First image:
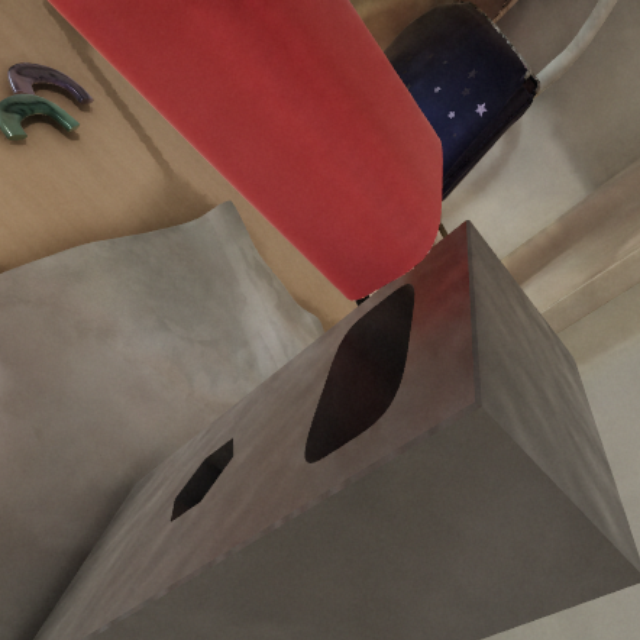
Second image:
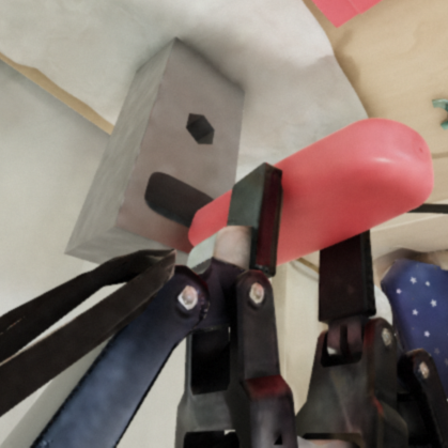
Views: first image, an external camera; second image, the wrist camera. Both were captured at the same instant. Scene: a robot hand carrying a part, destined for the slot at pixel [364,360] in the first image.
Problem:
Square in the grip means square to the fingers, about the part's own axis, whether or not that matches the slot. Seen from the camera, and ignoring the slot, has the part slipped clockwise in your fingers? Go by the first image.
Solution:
Yes

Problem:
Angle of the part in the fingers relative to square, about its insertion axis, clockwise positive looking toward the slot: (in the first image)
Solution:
+4°

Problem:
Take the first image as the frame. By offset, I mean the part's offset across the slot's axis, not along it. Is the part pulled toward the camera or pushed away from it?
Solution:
pushed

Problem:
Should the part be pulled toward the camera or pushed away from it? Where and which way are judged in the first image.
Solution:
pulled

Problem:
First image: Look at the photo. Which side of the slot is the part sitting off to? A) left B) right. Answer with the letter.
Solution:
B

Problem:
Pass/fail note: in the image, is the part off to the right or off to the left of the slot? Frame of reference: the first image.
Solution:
Off to the right

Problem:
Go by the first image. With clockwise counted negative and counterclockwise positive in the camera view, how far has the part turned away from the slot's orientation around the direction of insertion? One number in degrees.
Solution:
-7°

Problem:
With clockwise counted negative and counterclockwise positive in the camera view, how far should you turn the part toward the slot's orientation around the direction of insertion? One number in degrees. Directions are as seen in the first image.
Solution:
+7°

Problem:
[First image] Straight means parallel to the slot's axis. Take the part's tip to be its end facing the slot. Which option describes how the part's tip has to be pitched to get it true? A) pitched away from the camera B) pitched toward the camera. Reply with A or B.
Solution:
B

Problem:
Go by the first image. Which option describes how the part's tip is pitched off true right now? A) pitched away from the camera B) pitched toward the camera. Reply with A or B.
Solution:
A
